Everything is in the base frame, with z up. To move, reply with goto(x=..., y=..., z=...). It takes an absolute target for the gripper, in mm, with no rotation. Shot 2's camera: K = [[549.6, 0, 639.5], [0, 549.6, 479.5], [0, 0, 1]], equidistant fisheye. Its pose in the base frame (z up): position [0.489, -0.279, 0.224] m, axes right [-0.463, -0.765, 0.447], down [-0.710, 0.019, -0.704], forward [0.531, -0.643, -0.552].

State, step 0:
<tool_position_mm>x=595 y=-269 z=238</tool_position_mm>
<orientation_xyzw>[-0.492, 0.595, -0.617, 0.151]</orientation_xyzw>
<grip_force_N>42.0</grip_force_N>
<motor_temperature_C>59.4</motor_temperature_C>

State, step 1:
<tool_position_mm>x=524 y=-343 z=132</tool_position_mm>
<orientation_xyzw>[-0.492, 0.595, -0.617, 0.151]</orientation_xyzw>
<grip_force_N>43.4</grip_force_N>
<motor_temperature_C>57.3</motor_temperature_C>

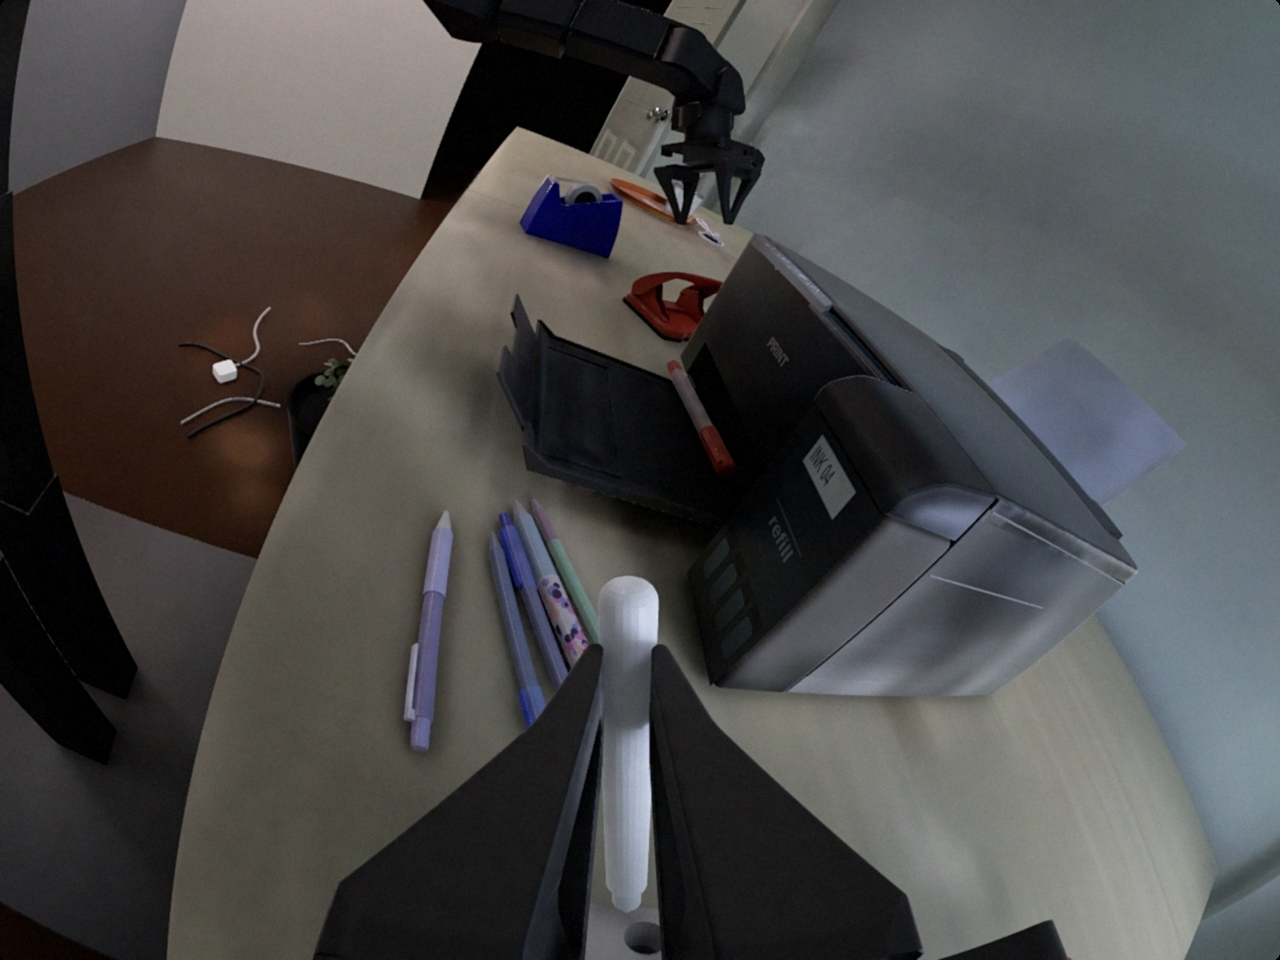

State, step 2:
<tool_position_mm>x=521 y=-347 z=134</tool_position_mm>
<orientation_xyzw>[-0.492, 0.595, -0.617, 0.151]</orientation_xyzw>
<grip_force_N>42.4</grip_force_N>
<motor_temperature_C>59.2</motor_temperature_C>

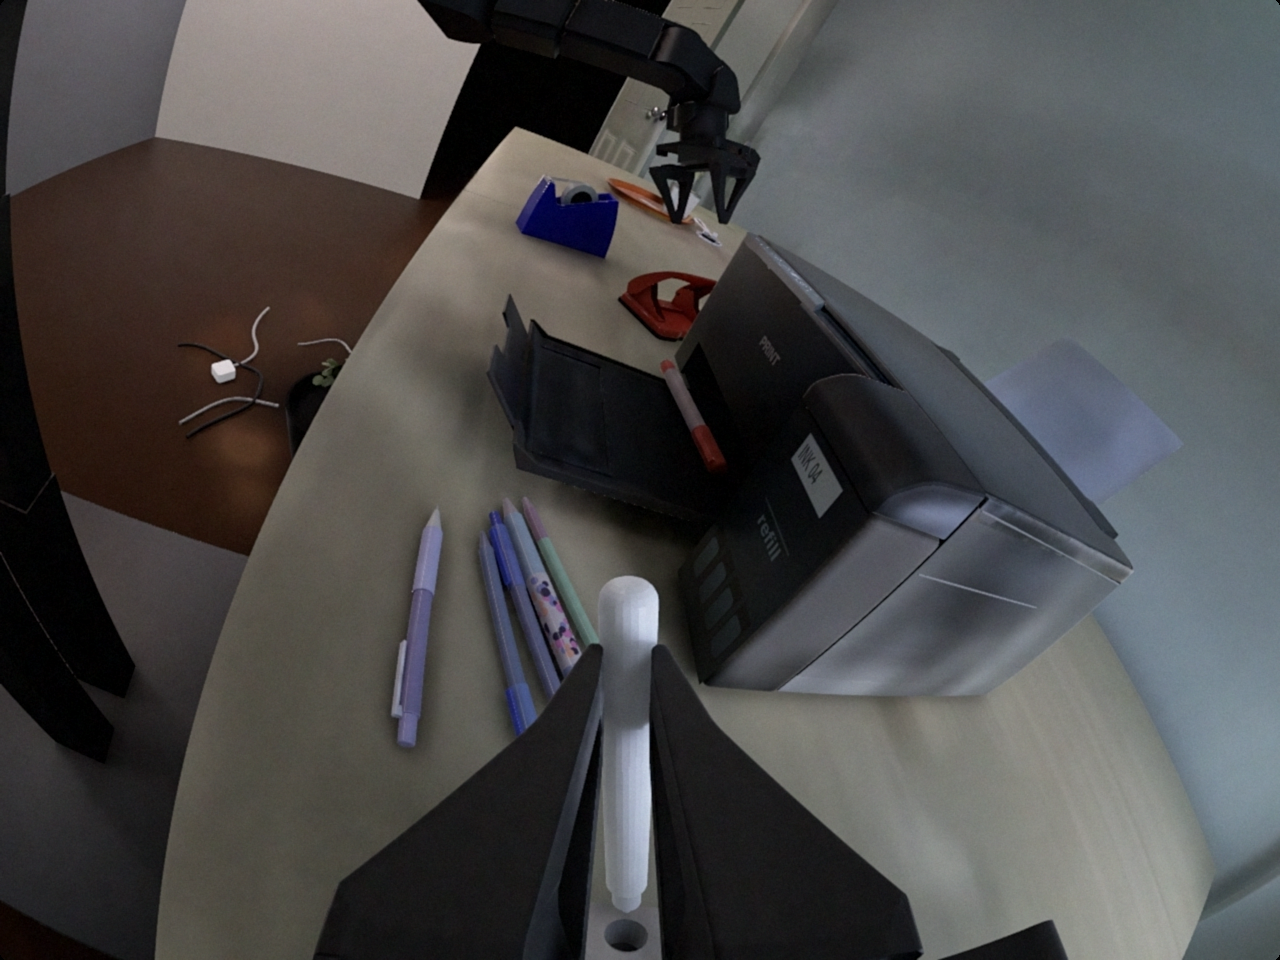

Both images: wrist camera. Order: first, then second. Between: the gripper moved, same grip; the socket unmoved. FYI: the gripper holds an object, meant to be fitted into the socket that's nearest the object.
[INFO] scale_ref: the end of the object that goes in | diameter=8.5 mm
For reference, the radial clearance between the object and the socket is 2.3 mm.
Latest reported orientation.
[-0.492, 0.595, -0.617, 0.151]

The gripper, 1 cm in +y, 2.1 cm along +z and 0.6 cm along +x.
goto(x=527, y=-337, z=155)

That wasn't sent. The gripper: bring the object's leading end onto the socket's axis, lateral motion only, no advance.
goto(x=515, y=-341, z=138)
